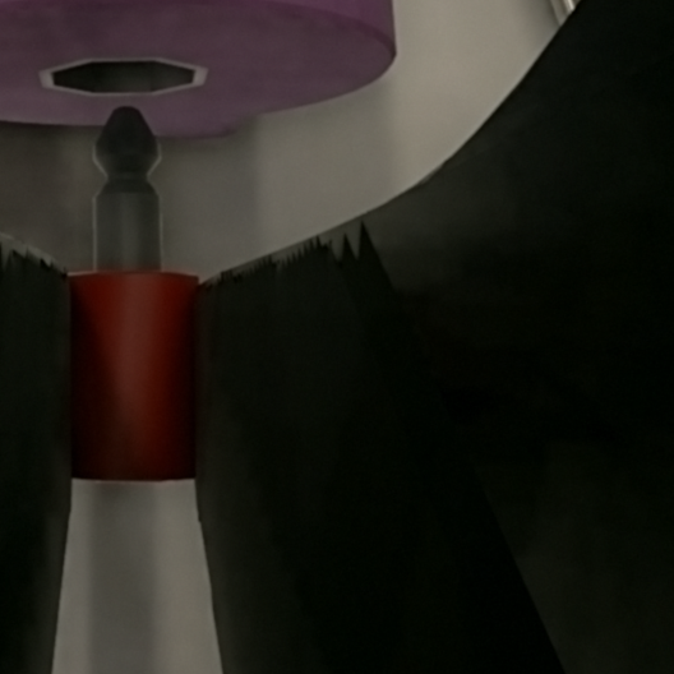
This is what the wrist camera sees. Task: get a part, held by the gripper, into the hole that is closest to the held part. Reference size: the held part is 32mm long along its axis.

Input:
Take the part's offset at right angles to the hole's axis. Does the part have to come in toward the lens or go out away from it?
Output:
in
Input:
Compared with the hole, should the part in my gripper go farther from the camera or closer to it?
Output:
It should go closer to the camera.
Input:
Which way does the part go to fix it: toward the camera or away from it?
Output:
Toward the camera, 4.3 mm.
